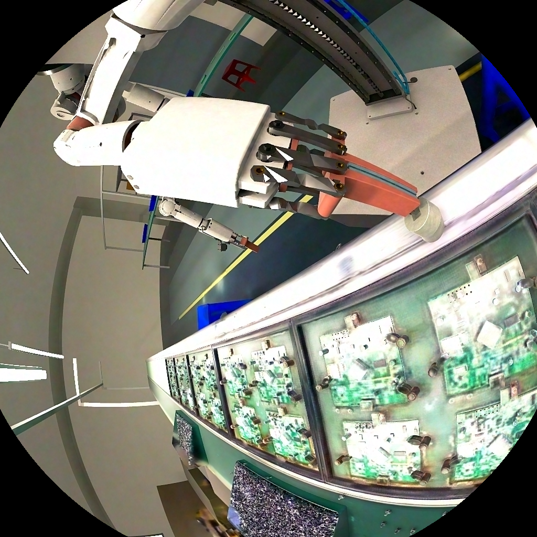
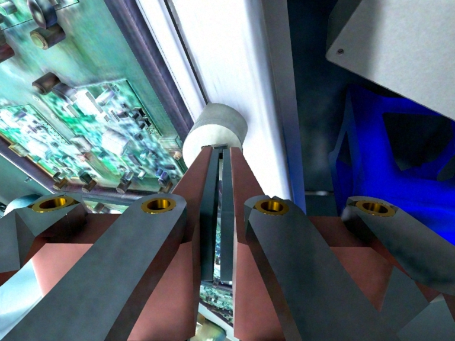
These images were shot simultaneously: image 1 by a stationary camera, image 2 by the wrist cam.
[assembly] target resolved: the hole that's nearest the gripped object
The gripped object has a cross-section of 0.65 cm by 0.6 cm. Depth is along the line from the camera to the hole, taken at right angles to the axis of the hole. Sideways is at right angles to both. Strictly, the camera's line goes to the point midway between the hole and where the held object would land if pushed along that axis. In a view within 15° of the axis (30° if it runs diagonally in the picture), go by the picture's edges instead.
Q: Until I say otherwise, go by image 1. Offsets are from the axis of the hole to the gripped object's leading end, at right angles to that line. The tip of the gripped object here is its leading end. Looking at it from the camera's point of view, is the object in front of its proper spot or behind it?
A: behind
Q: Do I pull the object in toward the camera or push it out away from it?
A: Pull it in toward the camera, 5.2 mm.
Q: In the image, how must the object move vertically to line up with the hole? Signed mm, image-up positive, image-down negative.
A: -0.8 mm
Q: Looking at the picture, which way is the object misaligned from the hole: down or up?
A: Up
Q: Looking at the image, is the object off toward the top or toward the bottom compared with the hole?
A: It's off toward the top of the image.
